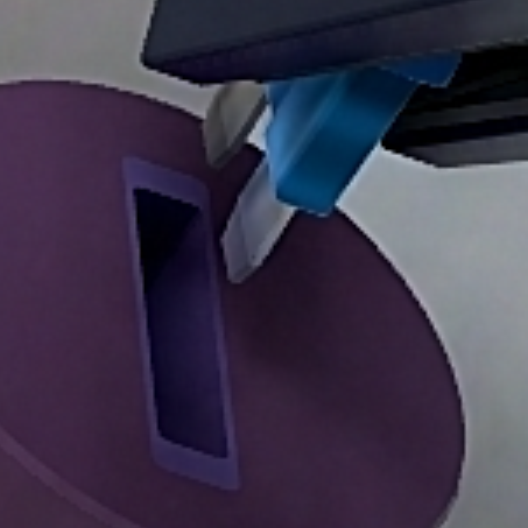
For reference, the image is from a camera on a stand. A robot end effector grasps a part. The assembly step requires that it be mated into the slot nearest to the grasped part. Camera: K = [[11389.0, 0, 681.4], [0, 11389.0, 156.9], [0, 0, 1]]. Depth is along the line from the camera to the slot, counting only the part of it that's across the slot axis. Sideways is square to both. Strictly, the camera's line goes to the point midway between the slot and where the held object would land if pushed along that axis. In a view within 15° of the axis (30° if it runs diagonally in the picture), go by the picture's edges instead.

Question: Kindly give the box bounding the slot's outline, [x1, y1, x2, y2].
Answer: [132, 184, 229, 461]

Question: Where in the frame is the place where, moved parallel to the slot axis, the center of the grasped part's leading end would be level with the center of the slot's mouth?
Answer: (179, 260)

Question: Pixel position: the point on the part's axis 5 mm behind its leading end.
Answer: (265, 131)

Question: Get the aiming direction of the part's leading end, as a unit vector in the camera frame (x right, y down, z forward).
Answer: [-0.48, 0.73, 0.49]

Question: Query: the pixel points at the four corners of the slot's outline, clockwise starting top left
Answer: (132, 184), (202, 207), (229, 461), (158, 438)

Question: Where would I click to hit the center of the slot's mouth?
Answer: (180, 321)

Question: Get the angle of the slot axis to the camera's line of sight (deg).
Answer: 54

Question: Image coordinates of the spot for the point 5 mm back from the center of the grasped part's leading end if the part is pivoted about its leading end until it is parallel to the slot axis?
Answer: (266, 138)

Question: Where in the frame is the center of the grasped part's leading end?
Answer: (220, 204)

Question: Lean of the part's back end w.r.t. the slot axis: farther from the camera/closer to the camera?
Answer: Farther

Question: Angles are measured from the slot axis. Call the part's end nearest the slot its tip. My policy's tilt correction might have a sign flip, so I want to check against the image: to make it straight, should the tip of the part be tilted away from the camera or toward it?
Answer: The tip should be tilted away from the camera.

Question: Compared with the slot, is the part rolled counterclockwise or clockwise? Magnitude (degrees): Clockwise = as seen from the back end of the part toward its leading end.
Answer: 1° clockwise

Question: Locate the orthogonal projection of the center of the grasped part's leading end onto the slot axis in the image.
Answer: (221, 264)

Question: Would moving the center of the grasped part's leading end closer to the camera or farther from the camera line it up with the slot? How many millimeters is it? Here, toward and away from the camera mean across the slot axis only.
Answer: 4.2 mm closer

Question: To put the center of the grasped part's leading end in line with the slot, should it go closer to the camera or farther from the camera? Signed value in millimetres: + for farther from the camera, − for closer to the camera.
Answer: -4.2
